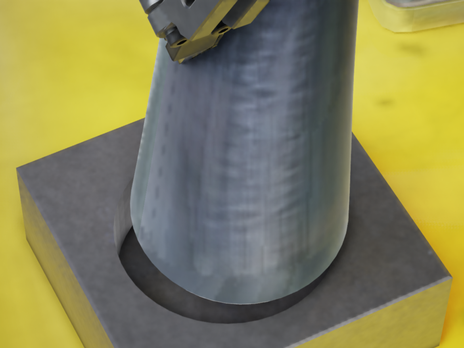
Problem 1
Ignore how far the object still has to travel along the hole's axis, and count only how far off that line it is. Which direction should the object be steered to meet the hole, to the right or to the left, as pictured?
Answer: It should be steered to the left.
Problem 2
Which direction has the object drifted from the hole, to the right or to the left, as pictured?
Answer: It has drifted to the right.
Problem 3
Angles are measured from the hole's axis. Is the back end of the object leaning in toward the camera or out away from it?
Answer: toward
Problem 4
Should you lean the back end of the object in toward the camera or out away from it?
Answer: away
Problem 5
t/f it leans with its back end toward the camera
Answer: true
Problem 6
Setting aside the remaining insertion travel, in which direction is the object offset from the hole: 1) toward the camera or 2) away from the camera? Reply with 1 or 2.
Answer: 2
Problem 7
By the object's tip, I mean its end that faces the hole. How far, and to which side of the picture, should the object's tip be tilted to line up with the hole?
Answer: 2.8° to the right
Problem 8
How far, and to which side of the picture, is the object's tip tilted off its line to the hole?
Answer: 2.8° to the left
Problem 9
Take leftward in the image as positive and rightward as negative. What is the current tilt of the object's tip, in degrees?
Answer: 2.8°
